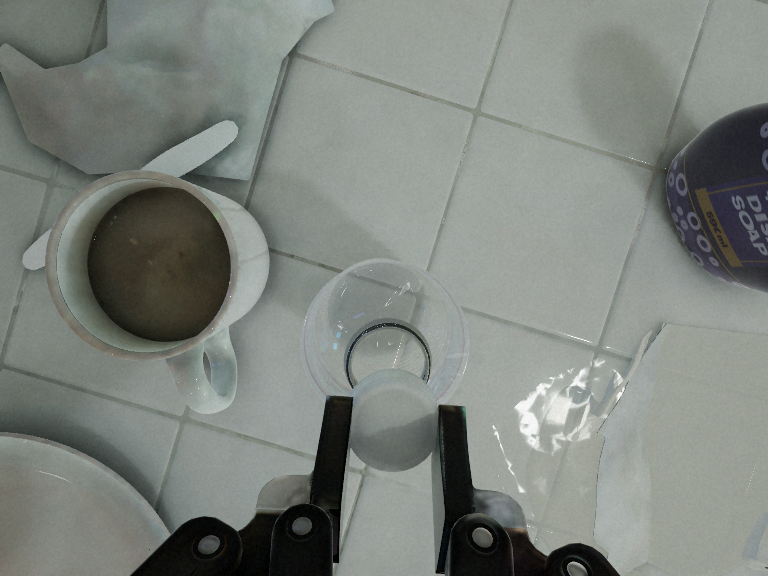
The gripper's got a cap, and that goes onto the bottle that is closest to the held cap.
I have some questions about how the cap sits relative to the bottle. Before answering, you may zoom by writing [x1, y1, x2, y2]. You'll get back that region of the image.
[270, 270, 540, 540]
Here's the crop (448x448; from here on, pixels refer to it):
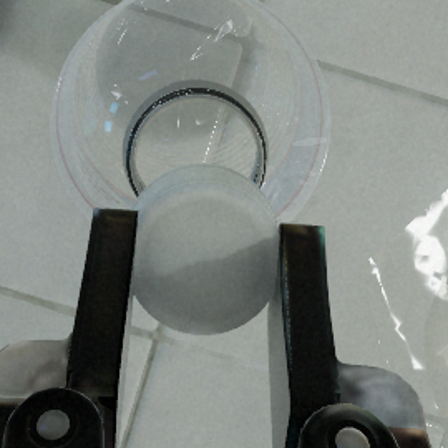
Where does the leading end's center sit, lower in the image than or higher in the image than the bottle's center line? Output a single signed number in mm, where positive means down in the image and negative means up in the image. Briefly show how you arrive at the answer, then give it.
Leading end at (202, 237), bottle at (197, 162)
Gap along the axis ≈ 10.3 mm
Pushed straight on, it lands at (200, 223)
Its miss has a component of 61.0 px down in the image
Scale that way ≈ 5.55 px/mm
Offset = 61.0 / 5.55 = 11.0 mm
Answer: 11.0
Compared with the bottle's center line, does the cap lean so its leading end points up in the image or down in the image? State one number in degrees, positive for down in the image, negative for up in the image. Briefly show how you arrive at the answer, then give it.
Leading end at (202, 237)
10 mm back along its center line: (203, 255)
If it were straight, that would be at (204, 252)
The difference has a component of 3.0 px down in the image
At about 6.16 px/mm, that's 3.0 / 6.16 = 0.5 mm
Its tail end leans asin(0.5 / 10) = 3° that way, so its leading end points up in the image
Answer: -3
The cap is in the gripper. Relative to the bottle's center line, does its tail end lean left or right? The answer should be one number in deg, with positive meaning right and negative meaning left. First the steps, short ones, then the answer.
Leading end at (202, 237)
10 mm back along its center line: (203, 255)
If it were straight, that would be at (204, 252)
The difference has a component of 0.4 px left
At about 6.23 px/mm, that's 0.4 / 6.23 = 0.1 mm
Its tail end leans asin(0.1 / 10) = 1° that way, so its leading end points right
Answer: -1
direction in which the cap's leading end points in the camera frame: [-0.01, -0.10, 0.99]
